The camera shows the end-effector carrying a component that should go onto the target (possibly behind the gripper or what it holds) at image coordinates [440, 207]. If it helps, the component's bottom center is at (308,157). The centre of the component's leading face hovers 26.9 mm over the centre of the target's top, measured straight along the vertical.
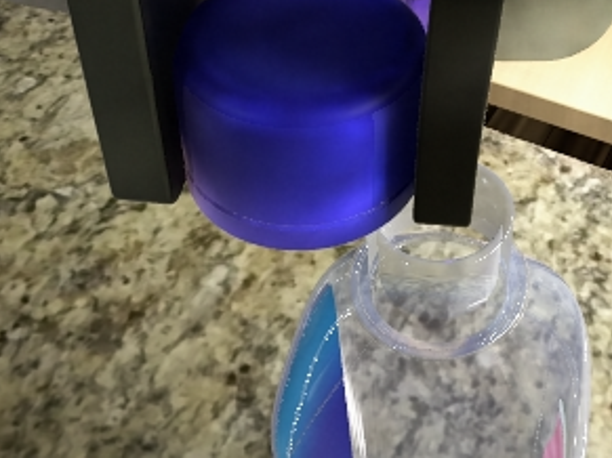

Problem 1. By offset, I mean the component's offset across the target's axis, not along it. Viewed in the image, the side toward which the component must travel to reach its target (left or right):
Right
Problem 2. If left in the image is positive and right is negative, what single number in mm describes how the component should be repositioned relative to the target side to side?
-19.2 mm
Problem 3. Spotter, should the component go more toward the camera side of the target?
No
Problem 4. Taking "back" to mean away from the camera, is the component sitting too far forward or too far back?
too far forward
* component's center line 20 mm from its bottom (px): (304,40)
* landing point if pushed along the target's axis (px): (322,280)
